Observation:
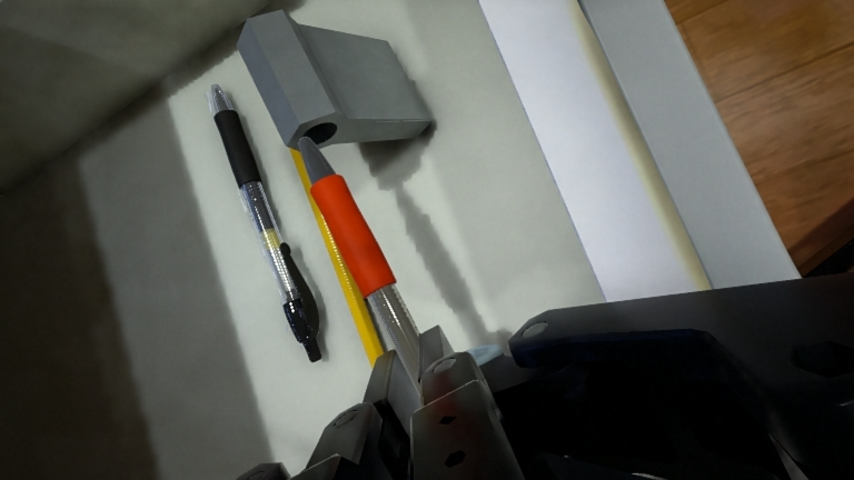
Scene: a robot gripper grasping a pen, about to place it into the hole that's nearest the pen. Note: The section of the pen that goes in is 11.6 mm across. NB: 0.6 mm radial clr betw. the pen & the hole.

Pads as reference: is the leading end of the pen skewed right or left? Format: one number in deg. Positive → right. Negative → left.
0

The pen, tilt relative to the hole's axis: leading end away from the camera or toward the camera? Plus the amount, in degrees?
Away, 1°

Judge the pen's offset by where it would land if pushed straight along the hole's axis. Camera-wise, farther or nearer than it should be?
Nearer

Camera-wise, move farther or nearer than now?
Farther
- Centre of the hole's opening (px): [319, 134]
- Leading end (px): [303, 139]
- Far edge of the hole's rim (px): [323, 142]
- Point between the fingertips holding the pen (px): [424, 368]
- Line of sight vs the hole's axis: 62°
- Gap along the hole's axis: 0.8 mm
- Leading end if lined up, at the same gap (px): [320, 136]
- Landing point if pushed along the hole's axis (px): [302, 137]
